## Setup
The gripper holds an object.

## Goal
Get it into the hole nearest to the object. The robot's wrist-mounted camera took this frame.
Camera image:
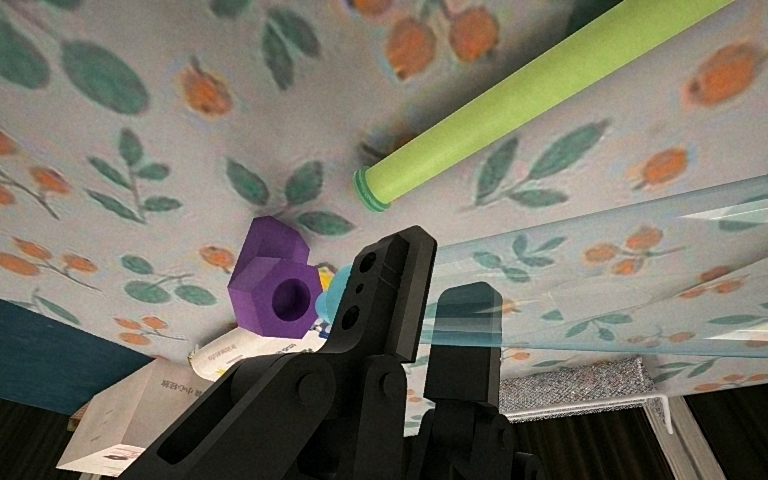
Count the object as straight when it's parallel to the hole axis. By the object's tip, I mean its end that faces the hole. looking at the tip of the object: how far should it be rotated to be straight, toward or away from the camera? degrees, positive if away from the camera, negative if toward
-5.1°

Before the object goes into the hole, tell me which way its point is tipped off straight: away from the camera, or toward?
Away

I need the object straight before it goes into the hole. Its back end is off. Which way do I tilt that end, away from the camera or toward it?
Away from the camera.

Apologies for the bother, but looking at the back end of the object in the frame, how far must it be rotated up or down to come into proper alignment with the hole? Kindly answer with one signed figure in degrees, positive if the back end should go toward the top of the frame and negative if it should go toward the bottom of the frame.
-9.2°

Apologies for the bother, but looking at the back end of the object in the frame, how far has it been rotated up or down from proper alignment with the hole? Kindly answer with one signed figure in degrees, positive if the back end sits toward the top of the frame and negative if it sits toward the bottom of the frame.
+9.2°

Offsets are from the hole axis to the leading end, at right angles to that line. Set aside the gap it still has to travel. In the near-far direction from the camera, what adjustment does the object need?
Move it farther from the camera.
